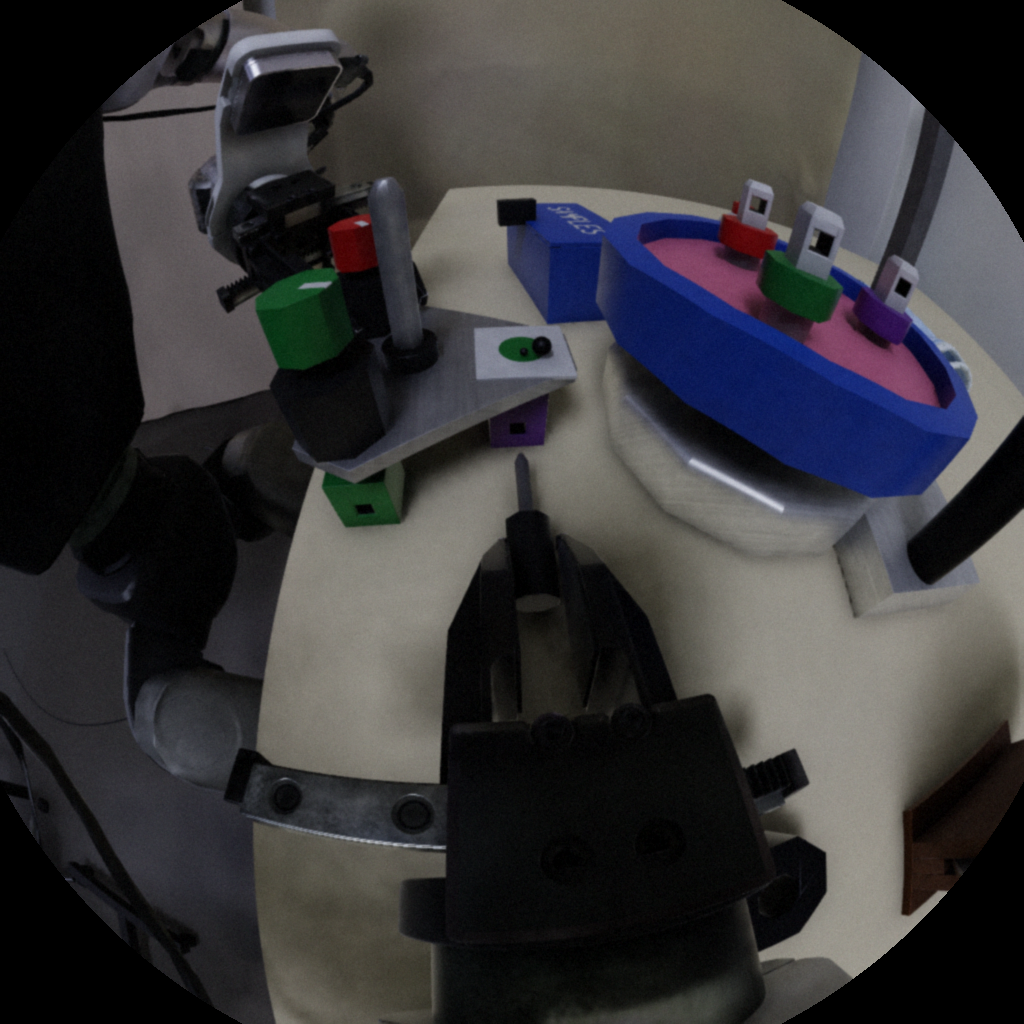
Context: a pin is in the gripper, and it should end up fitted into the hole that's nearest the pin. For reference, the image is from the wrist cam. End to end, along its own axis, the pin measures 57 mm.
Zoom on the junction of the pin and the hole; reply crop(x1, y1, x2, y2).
crop(420, 380, 560, 520)
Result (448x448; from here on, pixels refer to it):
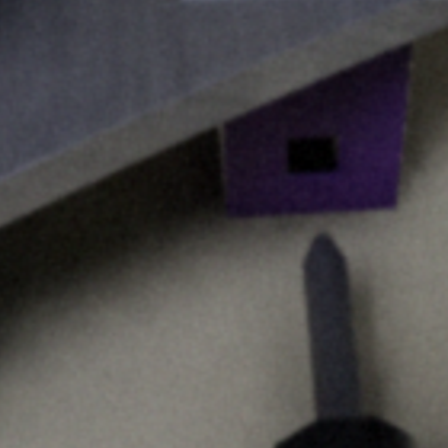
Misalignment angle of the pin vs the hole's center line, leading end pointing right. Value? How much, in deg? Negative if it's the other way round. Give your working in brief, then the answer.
Leading end at (321,237)
20 mm back along its center line: (336,380)
If it were straight, that would be at (340,380)
The difference has a component of 4.0 px left
At about 9.63 px/mm, that's 4.0 / 9.63 = 0.4 mm
Its back end leans asin(0.4 / 20) = 1° that way, so its leading end points right
Answer: 1
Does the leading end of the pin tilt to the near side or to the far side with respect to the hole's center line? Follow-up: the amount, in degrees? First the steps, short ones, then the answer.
Leading end at (321,237)
20 mm back along its center line: (336,380)
If it were straight, that would be at (340,380)
The difference has a component of 1.3 px to the near side
At about 5.54 px/mm, that's 1.3 / 5.54 = 0.2 mm
Its back end leans asin(0.2 / 20) = 1° that way, so its leading end points to the far side
Answer: Far side, 1°
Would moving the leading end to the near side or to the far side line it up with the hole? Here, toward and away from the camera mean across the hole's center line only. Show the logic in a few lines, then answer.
Leading end at (321,237), hole at (313,158)
Gap along the axis ≈ 15.3 mm
Pushed straight in, it lands at (309,144)
Its miss has a component of 14.3 px to the near side
Scale that way ≈ 5.82 px/mm
Offset = 14.3 / 5.82 = 2.5 mm
Answer: Far side
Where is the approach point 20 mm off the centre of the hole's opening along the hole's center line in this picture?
(330,282)
